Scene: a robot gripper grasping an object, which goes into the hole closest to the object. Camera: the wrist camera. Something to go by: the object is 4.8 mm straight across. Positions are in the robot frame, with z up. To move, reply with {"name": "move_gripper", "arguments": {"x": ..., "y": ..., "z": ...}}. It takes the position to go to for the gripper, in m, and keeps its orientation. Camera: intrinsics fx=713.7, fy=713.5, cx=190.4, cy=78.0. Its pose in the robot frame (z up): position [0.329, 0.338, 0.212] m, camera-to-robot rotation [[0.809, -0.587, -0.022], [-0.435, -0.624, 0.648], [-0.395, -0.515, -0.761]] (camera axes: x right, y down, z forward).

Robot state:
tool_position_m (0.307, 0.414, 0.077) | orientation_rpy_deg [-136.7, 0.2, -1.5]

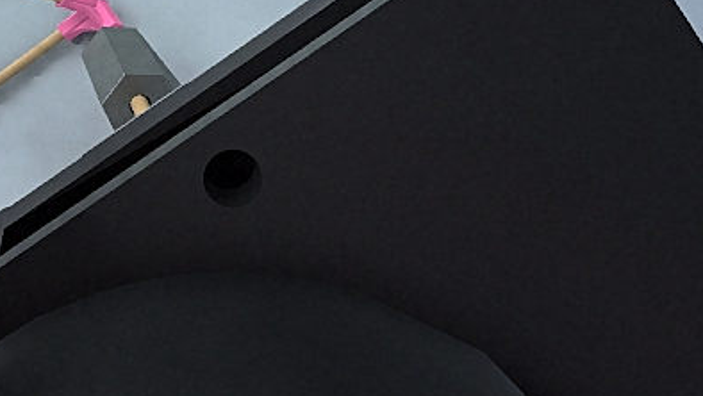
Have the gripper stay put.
{"name": "move_gripper", "arguments": {"x": 0.307, "y": 0.414, "z": 0.077}}
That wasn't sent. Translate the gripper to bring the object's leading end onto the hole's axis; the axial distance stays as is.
{"name": "move_gripper", "arguments": {"x": 0.306, "y": 0.413, "z": 0.074}}
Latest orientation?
[-136.7, 0.2, -1.5]
